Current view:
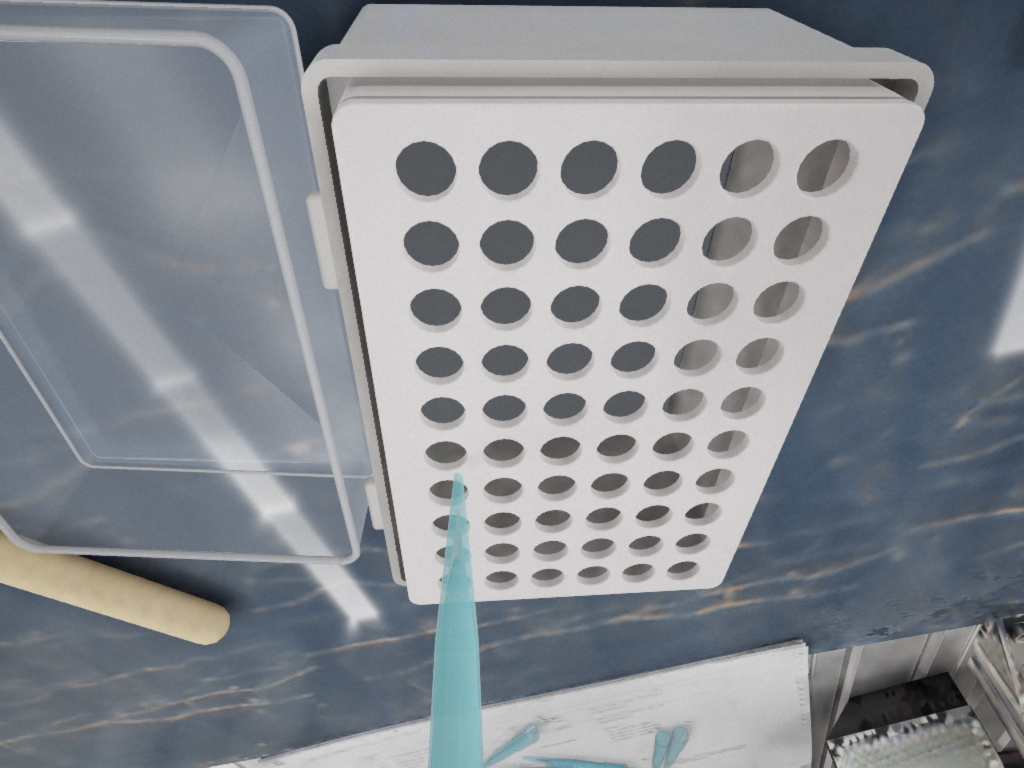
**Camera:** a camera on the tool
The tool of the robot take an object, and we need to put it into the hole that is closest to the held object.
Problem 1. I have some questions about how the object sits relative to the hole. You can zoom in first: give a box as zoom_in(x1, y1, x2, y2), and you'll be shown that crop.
zoom_in(350, 390, 620, 660)
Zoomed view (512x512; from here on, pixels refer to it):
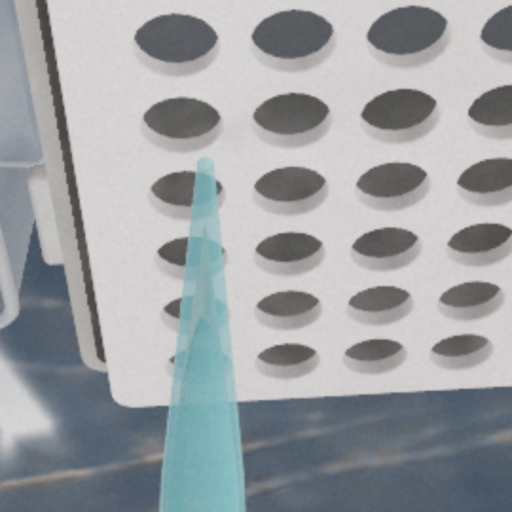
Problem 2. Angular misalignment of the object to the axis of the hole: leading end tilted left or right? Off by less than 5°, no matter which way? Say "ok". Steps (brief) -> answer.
Leading end at (205, 162)
30 mm back along its center line: (203, 461)
If it were straight, that would be at (208, 462)
The difference has a component of 5.5 px left
At about 13.21 px/mm, that's 5.5 / 13.21 = 0.4 mm
Its back end leans asin(0.4 / 30) = 1° that way, so its leading end points right
Answer: ok
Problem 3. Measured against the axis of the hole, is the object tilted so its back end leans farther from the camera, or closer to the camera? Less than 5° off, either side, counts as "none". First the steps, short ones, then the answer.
If it were straight, the object would be seen about 49° from end-on
It's seen about 48° from end-on
Its back end leans 49 - 48 = 1° closer to the camera, so its leading end points farther from the camera
Answer: none
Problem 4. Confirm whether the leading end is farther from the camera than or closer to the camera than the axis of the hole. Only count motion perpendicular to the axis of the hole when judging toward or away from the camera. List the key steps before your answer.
Leading end at (205, 162), hole at (181, 126)
Gap along the axis ≈ 2.7 mm
Pushed straight in, it lands at (205, 140)
Its miss has a component of 14.5 px farther from the camera
Scale that way ≈ 7.04 px/mm
Offset = 14.5 / 7.04 = 2.1 mm
Answer: farther
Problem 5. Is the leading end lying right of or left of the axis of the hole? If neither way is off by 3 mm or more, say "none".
none
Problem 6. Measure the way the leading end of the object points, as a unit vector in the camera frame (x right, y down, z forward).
[-0.06, -0.64, 0.76]
